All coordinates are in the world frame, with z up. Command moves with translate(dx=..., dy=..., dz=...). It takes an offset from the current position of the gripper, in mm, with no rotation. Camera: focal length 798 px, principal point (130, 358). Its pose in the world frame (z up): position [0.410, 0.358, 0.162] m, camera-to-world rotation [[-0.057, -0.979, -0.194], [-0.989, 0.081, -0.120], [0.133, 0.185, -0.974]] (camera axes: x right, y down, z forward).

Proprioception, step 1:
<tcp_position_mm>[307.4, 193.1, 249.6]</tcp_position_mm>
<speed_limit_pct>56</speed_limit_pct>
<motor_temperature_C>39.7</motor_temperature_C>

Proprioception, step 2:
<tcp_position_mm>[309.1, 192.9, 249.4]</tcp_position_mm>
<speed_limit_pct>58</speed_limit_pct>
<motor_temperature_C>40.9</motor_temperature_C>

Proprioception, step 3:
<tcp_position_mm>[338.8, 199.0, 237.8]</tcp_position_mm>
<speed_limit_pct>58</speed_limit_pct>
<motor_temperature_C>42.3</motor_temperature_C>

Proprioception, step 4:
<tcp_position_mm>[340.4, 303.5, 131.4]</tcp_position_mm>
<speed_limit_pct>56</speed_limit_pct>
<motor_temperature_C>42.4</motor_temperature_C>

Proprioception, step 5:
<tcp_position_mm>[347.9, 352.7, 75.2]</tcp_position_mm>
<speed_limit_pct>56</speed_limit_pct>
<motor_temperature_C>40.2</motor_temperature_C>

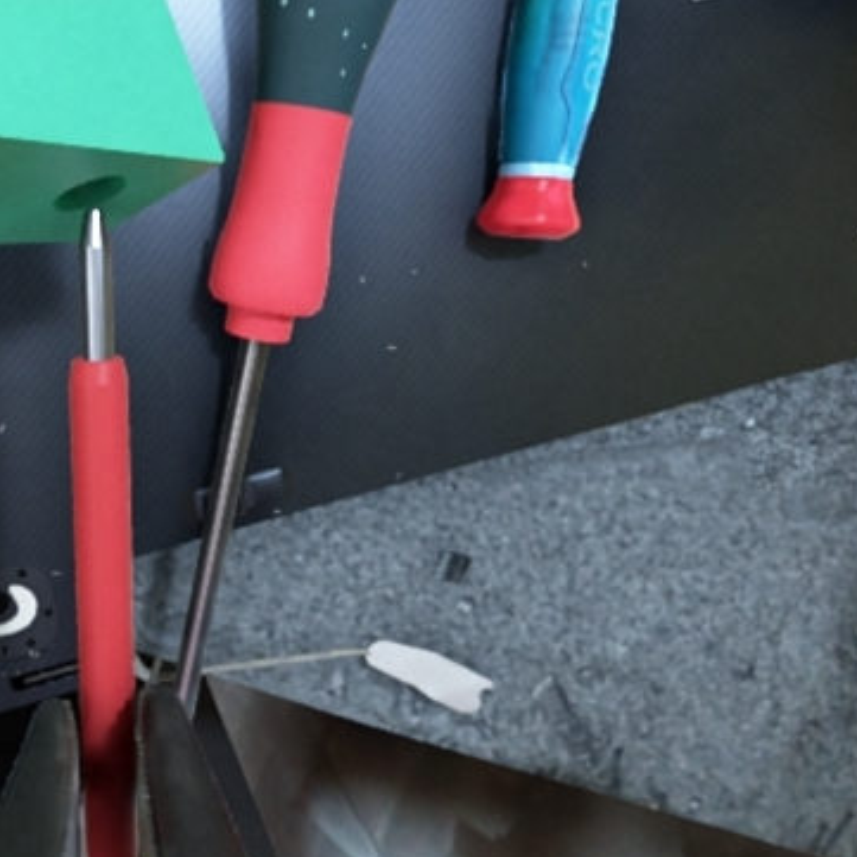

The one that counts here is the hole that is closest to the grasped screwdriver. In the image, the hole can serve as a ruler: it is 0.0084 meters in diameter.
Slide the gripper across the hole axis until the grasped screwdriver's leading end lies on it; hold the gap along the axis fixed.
translate(dx=1.1, dy=0.3, dz=3.3)
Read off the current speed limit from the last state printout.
56%
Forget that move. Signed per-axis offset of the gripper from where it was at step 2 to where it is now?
[38.8, 159.8, -174.2]
